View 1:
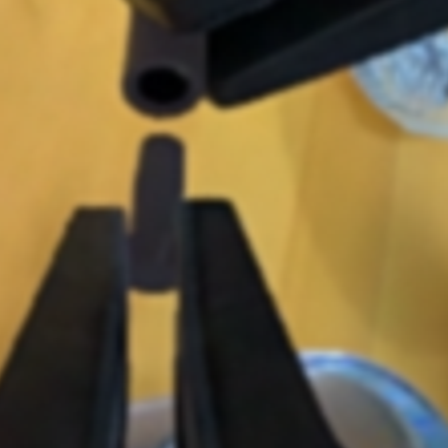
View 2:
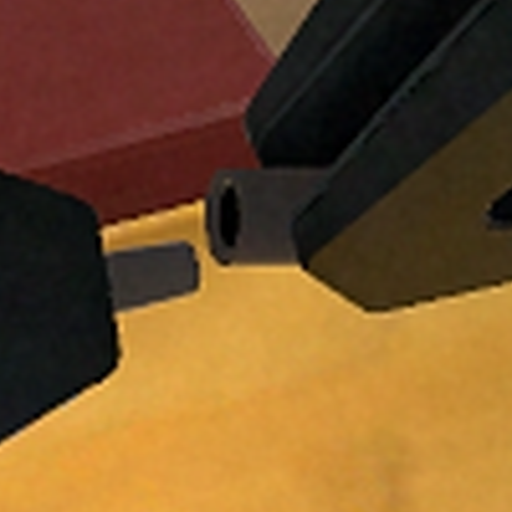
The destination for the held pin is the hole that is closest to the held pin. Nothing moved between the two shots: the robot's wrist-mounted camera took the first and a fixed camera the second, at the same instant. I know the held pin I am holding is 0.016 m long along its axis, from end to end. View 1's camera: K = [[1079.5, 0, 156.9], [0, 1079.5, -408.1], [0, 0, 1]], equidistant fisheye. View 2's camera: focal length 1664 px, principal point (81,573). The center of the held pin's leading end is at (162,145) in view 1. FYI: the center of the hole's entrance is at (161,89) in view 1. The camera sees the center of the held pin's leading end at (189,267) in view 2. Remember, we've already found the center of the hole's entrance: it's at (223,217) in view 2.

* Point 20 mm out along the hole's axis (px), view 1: (149,233)
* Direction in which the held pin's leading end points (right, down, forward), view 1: [0.07, -0.41, 0.91]
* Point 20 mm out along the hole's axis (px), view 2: (2,220)
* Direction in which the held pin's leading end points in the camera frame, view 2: [0.92, -0.24, 0.31]
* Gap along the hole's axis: 3.8 mm
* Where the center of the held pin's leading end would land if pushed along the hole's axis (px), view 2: (230,266)
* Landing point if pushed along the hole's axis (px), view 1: (164,120)
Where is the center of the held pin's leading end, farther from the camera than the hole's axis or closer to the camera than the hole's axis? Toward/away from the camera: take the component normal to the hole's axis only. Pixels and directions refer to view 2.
Closer
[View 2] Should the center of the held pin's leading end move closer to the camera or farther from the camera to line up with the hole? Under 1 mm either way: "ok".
Farther
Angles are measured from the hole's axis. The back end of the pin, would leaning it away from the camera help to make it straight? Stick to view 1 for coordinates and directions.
No
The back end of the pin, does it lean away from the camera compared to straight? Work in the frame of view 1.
Yes
